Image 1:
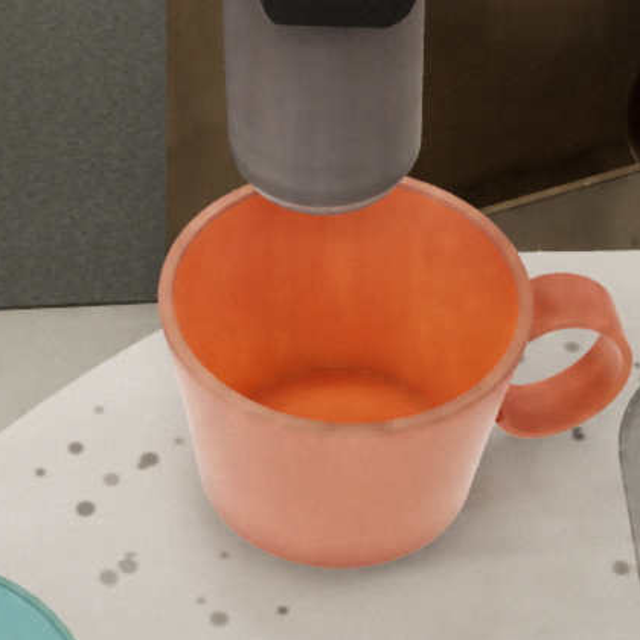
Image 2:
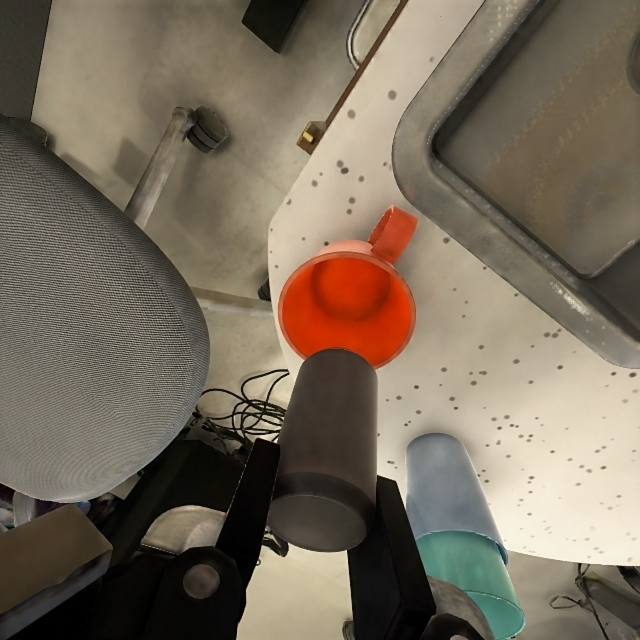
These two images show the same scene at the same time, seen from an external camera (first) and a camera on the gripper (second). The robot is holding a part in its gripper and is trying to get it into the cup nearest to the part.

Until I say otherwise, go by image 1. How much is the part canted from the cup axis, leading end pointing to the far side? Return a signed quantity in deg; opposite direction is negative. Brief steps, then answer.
If it were straight, the part would be seen about 48° from end-on
It's seen about 47° from end-on
Its rear end leans 48 - 47 = 1° to the near side, so its leading end points to the far side
=> 1
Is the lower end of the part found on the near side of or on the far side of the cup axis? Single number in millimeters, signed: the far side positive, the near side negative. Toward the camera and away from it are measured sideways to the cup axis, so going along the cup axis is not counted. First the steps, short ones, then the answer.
Image 1: leading end at [324, 158], cup at [345, 293]
Image 2: leading end at [338, 374], cup at [345, 319]
Let g be the gap along the axis, d the offset away from image 1's camera, and s the offset to the right in image 1
s ≈ -4.3 mm
In image 1 it looks 19.3 mm out along the axis: 0.71 g + 0.71 d + 0.01 s = 19.3
In image 2 it looks 19.8 mm out along the axis: 0.48 g - 0.52 d - 0.71 s = 19.8
Solving: g = 30.9 mm, d = -3.7 mm
=> -3.7
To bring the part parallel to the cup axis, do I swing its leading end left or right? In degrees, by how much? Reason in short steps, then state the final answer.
Leading end at [324, 158]
20 mm back along its center line: [323, 53]
If it were straight, that would be at [330, 52]
The difference has a component of 6.4 px left
At about 7.14 px/mm, that's 6.4 / 7.14 = 0.9 mm
Its rear end leans asin(0.9 / 20) = 3° that way, so its leading end points right
=> left, 3°
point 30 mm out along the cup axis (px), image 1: [354, 148]
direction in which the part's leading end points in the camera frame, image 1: [0.03, 0.66, 0.75]
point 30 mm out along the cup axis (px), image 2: [339, 359]
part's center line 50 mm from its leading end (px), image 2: [317, 508]
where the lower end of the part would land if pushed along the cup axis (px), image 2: [344, 330]
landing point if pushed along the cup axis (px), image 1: [317, 308]
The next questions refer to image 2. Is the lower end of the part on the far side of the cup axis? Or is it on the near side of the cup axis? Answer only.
far side
